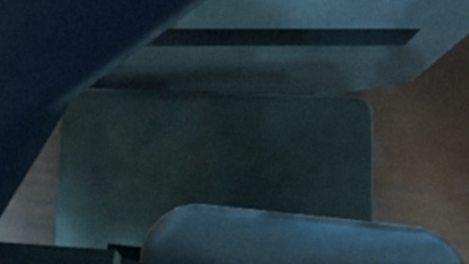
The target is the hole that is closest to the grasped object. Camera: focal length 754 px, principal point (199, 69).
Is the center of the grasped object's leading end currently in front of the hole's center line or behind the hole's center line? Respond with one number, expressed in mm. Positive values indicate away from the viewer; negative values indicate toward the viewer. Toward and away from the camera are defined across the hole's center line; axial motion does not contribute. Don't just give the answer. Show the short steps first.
Leading end at (216, 92), hole at (249, 37)
Gap along the axis ≈ 4.5 mm
Pushed straight in, it lands at (215, 76)
Its miss has a component of 35.2 px away from the viewer
Scale that way ≈ 1.52 px/mm
Offset = 35.2 / 1.52 = 23.2 mm
Answer: 23.2
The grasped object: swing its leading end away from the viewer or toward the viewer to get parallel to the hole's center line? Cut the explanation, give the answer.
away
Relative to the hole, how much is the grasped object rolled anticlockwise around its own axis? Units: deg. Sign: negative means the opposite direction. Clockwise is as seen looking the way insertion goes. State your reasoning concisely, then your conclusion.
Across its leading end, its midline runs from (69, 88) to (364, 97)
Matched to the hole, that would run from (67, 85) to (357, 99)
So it's rolled about 10° anticlockwise
Answer: 10
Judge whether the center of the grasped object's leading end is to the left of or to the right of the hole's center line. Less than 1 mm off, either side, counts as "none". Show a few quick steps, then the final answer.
Leading end at (216, 92), hole at (249, 37)
Gap along the axis ≈ 4.5 mm
Pushed straight in, it lands at (215, 76)
Its miss has a component of 37.6 px to the left
Scale that way ≈ 4.15 px/mm
Offset = 37.6 / 4.15 = 9.1 mm
Answer: left
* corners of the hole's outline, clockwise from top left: (73, 28), (421, 28), (404, 45), (73, 46)
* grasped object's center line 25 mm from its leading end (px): (214, 192)
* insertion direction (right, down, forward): [-0.07, -0.93, 0.35]
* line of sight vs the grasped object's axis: 83°
